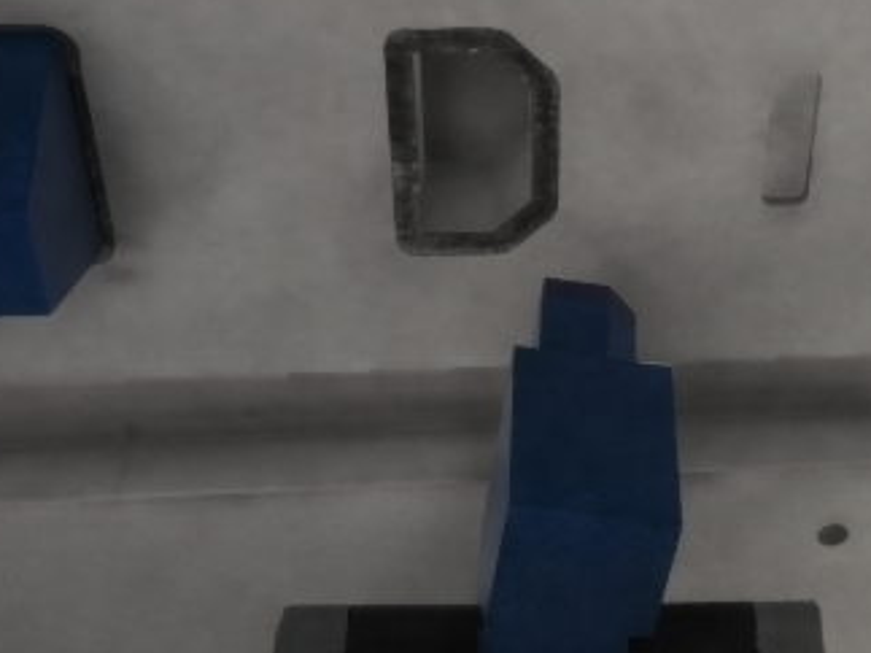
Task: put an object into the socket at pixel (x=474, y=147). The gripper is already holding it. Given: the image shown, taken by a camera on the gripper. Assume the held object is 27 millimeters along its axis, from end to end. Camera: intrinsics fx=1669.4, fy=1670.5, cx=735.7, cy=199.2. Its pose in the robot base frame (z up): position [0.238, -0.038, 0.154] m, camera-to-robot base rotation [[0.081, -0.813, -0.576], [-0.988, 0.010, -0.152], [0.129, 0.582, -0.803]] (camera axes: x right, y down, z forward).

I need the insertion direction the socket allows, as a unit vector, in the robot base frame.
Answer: [0.00, 0.00, -1.00]
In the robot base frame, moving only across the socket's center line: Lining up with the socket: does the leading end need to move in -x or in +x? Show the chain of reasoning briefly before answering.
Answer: Move right ≈ -7.8 mm, along [0.04, -1.00, 0.00]
Move away from the camera ≈ -13.6 mm, along [-1.00, -0.04, 0.00]
x: -7.8 × 0.04 + -13.6 × -1.0 = 13.3 mm
Answer: +x
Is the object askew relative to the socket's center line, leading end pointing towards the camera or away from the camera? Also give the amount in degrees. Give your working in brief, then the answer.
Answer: If it were straight, the object would be seen about 41° from end-on
It's seen about 42° from end-on
Its back end leans 42 - 41 = 1° away from the camera, so its leading end points towards the camera
Answer: towards, 1°
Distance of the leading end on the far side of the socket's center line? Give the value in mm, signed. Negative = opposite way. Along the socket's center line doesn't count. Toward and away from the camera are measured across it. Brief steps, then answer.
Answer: Leading end at (576, 363), socket at (474, 147)
Gap along the axis ≈ 13.2 mm
Pushed straight in, it lands at (568, 267)
Its miss has a component of 123.8 px away from the camera
Scale that way ≈ 9.13 px/mm
Offset = 123.8 / 9.13 = 13.6 mm
Answer: 13.6
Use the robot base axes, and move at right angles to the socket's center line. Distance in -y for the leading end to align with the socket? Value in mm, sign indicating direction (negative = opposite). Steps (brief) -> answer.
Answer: Move right ≈ -7.8 mm, along [0.04, -1.00, 0.00]
Move away from the camera ≈ -13.6 mm, along [-1.00, -0.04, 0.00]
y: -7.8 × -1.0 + -13.6 × -0.04 = 8.3 mm
Answer: -8.3
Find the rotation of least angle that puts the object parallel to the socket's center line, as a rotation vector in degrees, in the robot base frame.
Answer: [5, 1, 0]
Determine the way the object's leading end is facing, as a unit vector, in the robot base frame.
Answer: [0.01, -0.09, -1.00]
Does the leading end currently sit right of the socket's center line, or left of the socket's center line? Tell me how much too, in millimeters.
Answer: right, 7.8 mm
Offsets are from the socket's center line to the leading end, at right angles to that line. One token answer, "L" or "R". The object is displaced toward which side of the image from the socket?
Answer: R
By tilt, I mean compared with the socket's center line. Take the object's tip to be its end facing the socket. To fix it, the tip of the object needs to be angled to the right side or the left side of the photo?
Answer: It needs to be angled to the left side.
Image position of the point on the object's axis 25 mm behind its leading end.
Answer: (564, 592)
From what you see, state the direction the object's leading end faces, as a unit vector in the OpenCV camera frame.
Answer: [-0.04, -0.59, 0.81]
